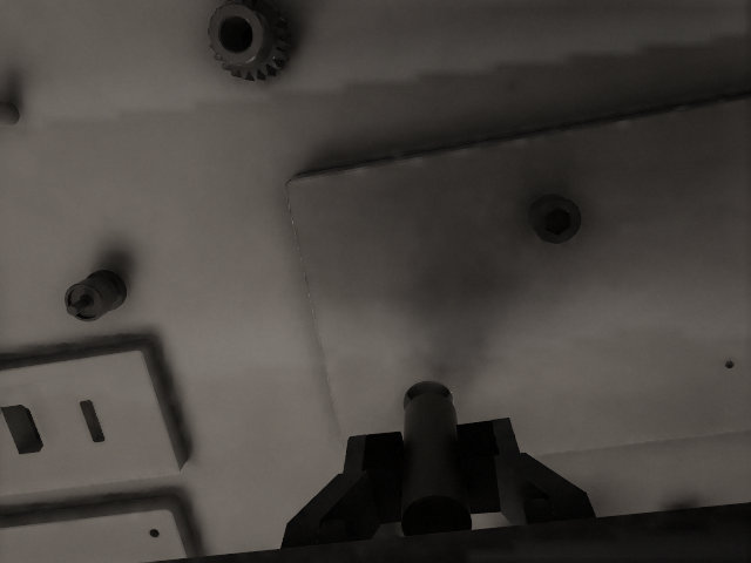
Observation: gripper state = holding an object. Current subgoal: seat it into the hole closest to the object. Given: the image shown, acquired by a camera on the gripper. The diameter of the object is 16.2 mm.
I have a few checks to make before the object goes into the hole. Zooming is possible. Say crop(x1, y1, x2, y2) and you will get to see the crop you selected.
crop(280, 260, 570, 550)
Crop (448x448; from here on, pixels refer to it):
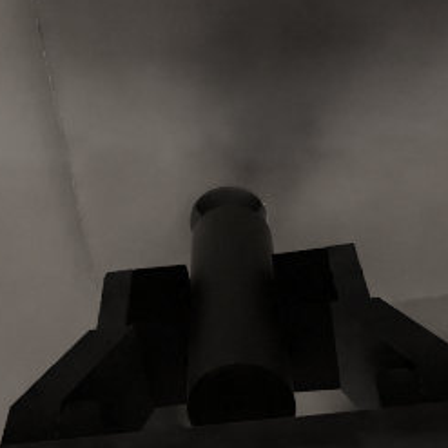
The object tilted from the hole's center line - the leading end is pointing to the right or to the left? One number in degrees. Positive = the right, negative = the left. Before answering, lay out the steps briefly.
Leading end at (231, 239)
30 mm back along its center line: (236, 332)
If it were straight, that would be at (236, 331)
The difference has a component of 0.2 px to the right
At about 5.95 px/mm, that's 0.2 / 5.95 = 0.0 mm
Its rear end leans asin(0.0 / 30) = 0° that way
Answer: 0
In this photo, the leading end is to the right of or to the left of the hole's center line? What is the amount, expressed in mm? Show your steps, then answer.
Leading end at (231, 239), hole at (229, 221)
Gap along the axis ≈ 14.0 mm
Pushed straight in, it lands at (229, 206)
Its miss has a component of 1.3 px to the right
Scale that way ≈ 4.63 px/mm
Offset = 1.3 / 4.63 = 0.3 mm
Answer: 0.3 mm right
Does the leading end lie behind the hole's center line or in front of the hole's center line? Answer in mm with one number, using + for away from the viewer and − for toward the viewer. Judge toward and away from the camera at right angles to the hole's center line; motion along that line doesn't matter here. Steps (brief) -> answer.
Leading end at (231, 239), hole at (229, 221)
Gap along the axis ≈ 14.0 mm
Pushed straight in, it lands at (229, 206)
Its miss has a component of 15.1 px toward the viewer
Scale that way ≈ 4.14 px/mm
Offset = 15.1 / 4.14 = 3.6 mm
Answer: -3.6
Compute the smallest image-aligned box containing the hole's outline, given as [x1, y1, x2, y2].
[190, 187, 268, 255]
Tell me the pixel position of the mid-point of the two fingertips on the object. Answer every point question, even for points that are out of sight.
(233, 284)
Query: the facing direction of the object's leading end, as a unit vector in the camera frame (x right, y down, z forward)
[0.06, -0.30, 0.95]
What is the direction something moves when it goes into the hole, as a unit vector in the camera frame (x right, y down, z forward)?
[0.06, -0.29, 0.95]
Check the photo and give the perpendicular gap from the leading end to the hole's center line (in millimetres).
3.7
